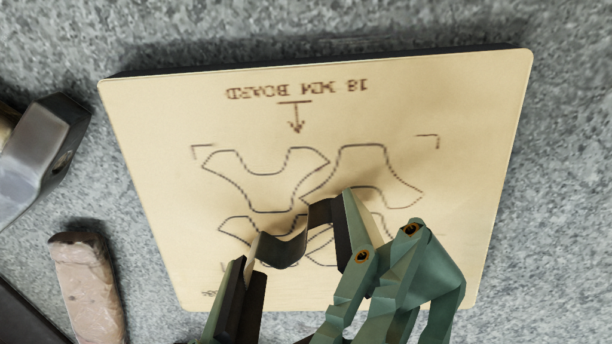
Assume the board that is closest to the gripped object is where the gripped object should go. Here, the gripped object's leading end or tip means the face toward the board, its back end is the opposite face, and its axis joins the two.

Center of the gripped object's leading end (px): (291, 226)
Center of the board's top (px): (315, 213)
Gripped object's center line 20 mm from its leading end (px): (288, 248)
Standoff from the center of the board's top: 3.8 mm
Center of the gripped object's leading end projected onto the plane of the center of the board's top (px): (292, 222)
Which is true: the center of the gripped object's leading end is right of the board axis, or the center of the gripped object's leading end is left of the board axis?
Left
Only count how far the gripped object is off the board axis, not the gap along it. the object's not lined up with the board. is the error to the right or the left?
to the left
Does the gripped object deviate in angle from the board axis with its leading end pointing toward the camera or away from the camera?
Away
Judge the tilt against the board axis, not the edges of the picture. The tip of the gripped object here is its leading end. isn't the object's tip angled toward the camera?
no
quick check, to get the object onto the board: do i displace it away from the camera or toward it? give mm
toward the camera, 8.1 mm
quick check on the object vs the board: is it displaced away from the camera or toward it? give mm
away from the camera, 8.1 mm
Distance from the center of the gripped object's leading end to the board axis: 15.0 mm
